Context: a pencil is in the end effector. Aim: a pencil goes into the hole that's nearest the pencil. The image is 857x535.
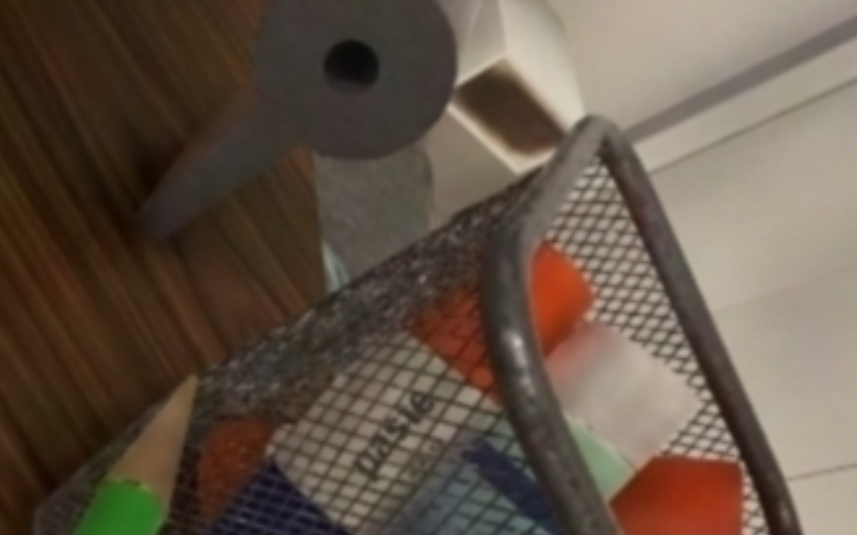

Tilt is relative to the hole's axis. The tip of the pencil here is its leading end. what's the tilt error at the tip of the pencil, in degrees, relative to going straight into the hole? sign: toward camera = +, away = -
-4°

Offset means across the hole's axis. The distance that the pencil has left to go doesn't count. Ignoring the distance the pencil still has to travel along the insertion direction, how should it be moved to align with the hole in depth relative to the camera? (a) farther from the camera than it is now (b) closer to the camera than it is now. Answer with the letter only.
b
